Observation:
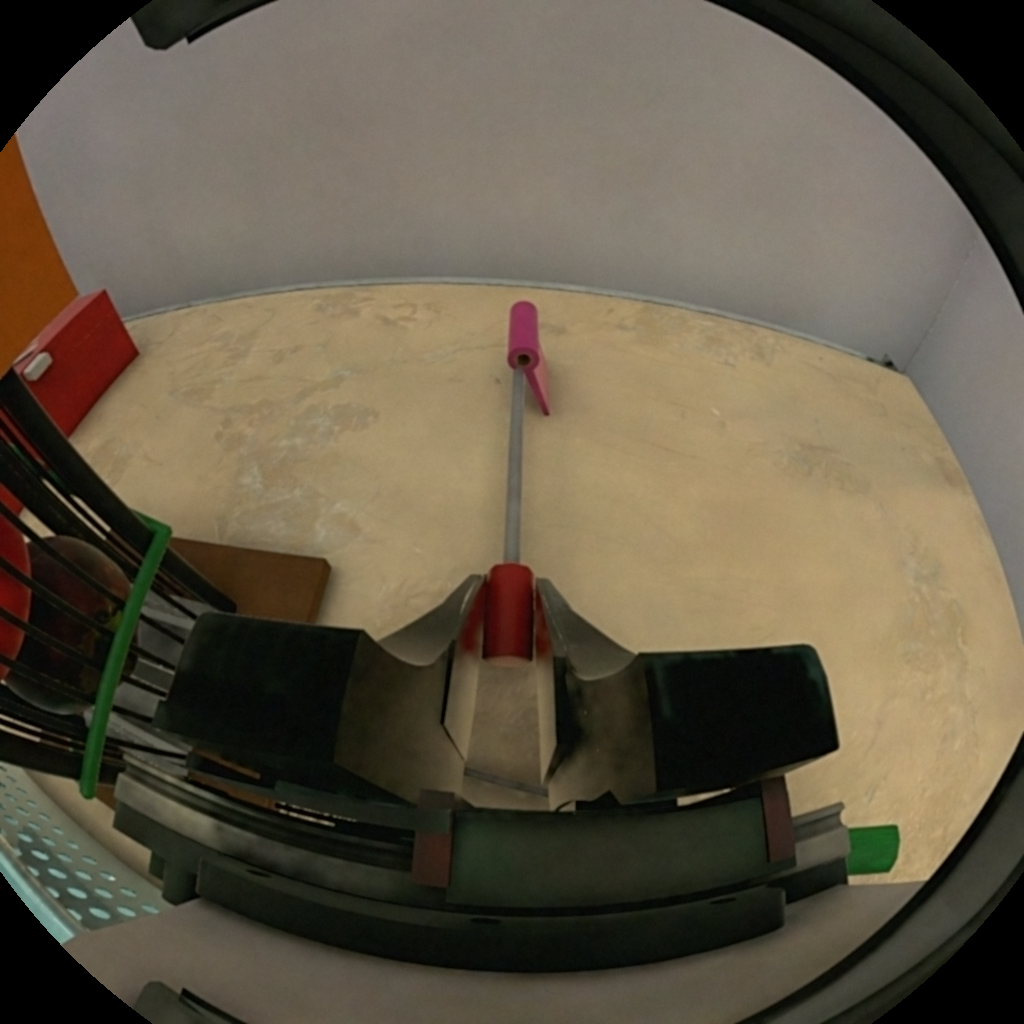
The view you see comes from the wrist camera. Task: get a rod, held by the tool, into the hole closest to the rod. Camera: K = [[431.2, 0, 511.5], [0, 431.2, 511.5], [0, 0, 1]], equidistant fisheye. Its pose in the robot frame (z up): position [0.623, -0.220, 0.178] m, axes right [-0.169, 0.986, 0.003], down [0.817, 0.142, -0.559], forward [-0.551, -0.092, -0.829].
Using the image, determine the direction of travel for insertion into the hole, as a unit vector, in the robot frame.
[-0.99, -0.15, 0.00]

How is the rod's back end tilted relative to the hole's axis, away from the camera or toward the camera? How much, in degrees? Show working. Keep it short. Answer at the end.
Leading end at [518, 367]
50 mm back along its center line: [516, 434]
If it were straight, that would be at [517, 433]
The difference has a component of 0.6 px away from the camera
At about 1.54 px/mm, that's 0.6 / 1.54 = 0.4 mm
Its back end leans asin(0.4 / 50) = 0° that way
Answer: 0 deg

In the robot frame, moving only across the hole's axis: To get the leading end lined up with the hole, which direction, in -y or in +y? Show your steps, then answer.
Move right ≈ 2.3 mm, along [-0.15, 0.99, 0.01]
Move away from the camera ≈ -4.0 mm, along [0.00, 0.01, -1.00]
y: 2.3 × 0.99 + -4.0 × 0.01 = 2.2 mm
Answer: +y

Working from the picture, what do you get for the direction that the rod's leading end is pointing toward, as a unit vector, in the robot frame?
[-0.99, -0.14, 0.01]

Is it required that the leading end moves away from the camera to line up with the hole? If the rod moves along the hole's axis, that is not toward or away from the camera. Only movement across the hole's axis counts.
no

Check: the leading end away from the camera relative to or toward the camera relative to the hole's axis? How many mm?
away, 4.0 mm

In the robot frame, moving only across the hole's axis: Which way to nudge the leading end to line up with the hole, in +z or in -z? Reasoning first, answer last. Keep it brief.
Move right ≈ 2.3 mm, along [-0.15, 0.99, 0.01]
Move away from the camera ≈ -4.0 mm, along [0.00, 0.01, -1.00]
z: 2.3 × 0.01 + -4.0 × -1.0 = 4.0 mm
Answer: +z

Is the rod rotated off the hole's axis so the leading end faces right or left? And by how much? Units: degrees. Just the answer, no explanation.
right, 1 deg

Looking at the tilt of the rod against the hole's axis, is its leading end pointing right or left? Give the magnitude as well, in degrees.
right, 1 deg

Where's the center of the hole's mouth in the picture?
[523, 360]

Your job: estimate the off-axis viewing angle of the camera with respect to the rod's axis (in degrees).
37 deg

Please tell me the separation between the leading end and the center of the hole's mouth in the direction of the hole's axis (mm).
1.4 mm

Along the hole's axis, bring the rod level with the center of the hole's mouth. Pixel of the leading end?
[518, 365]
